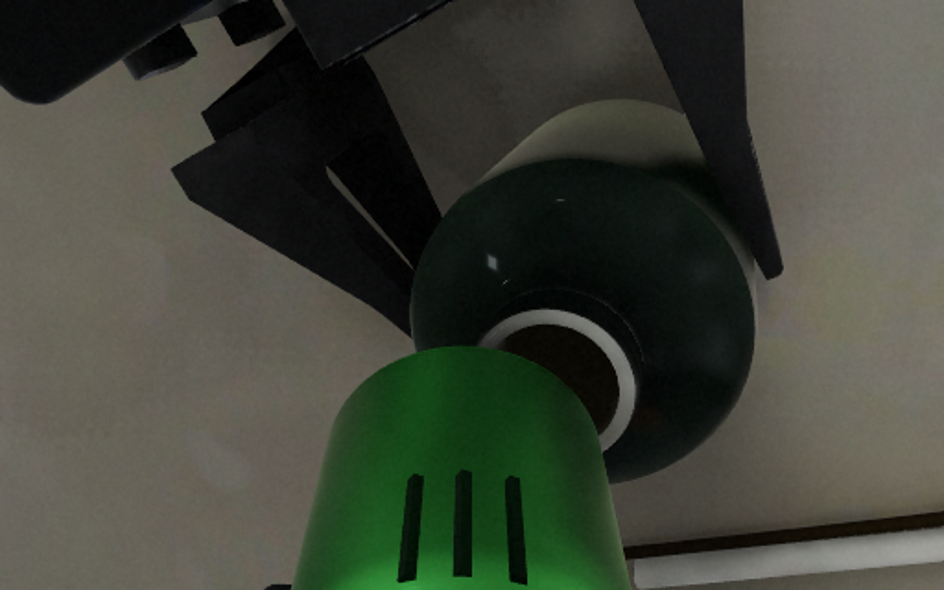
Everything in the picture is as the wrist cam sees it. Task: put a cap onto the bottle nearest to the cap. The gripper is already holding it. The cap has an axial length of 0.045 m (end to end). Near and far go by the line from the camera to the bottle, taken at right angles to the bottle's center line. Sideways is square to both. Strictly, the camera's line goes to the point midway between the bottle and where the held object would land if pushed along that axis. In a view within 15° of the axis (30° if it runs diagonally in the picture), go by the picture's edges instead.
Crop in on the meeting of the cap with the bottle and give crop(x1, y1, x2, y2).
crop(140, 110, 620, 590)
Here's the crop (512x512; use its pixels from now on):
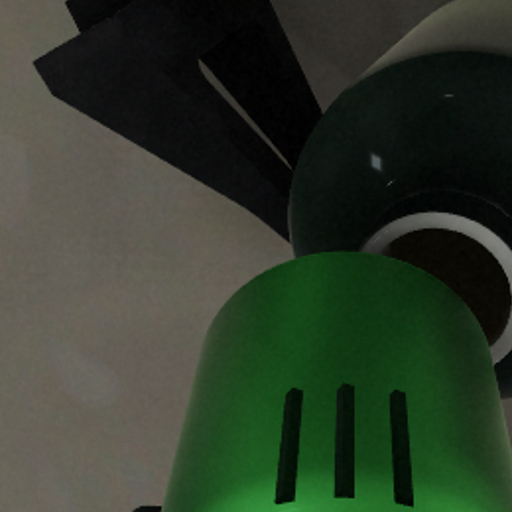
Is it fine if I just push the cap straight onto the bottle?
No. Swing the cap's back end 15° left, pivoting on its leading end. Move the cap 6.2 mm right and 5.4 mm to the near side. Then slide it straight on.
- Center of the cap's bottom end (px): [345, 381]
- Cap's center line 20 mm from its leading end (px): [343, 486]
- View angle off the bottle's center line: 26°
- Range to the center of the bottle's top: 15.1 cm
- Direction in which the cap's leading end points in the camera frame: [0.00, -0.40, 0.91]
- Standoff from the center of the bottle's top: 21.1 mm
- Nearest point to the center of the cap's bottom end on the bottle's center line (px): [407, 369]
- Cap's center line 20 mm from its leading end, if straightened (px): [298, 469]
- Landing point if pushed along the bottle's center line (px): [382, 311]
